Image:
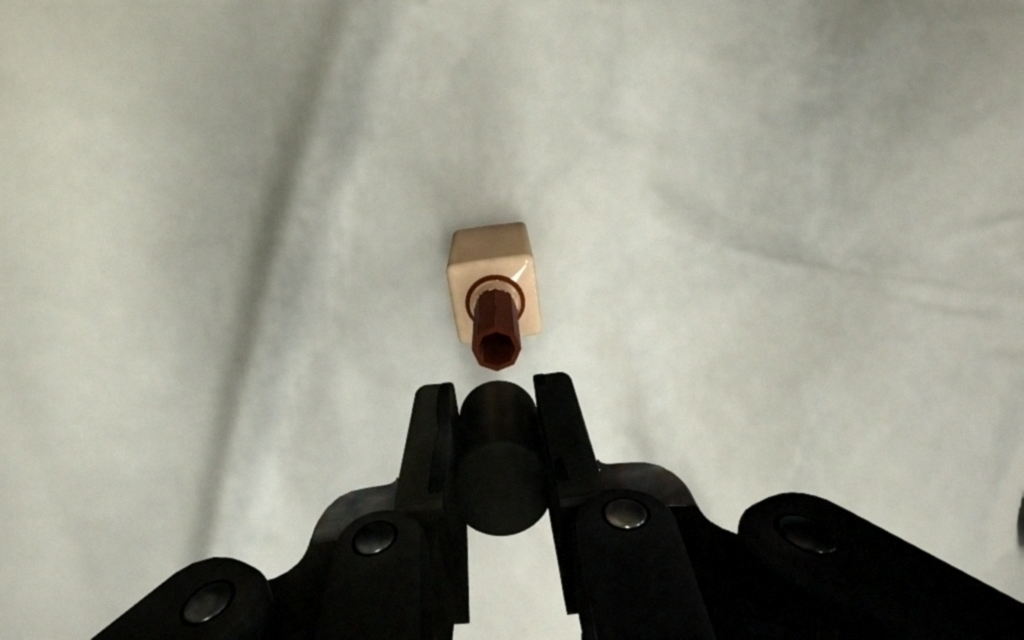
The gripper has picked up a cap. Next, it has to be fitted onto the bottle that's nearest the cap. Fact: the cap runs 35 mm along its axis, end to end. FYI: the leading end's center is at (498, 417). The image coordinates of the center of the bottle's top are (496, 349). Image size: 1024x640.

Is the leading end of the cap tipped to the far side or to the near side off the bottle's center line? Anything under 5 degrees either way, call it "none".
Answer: far side
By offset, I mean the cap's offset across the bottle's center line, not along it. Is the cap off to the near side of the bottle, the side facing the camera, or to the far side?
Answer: far
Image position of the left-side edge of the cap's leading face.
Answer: (459, 418)
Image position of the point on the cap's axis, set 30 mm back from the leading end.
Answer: (500, 477)
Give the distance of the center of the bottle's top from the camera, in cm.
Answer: 16.0 cm
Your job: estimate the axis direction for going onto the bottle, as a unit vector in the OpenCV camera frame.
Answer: [-0.03, -0.39, 0.92]
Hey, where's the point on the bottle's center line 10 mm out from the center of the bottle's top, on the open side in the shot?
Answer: (497, 367)
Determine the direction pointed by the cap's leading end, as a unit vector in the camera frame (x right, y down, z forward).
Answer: [-0.03, -0.18, 0.98]
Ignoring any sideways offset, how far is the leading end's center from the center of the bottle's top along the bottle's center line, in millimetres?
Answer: 29.1 mm
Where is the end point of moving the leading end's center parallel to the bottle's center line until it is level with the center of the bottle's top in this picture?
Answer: (496, 357)
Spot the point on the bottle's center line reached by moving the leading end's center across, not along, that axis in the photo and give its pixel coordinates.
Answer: (498, 408)
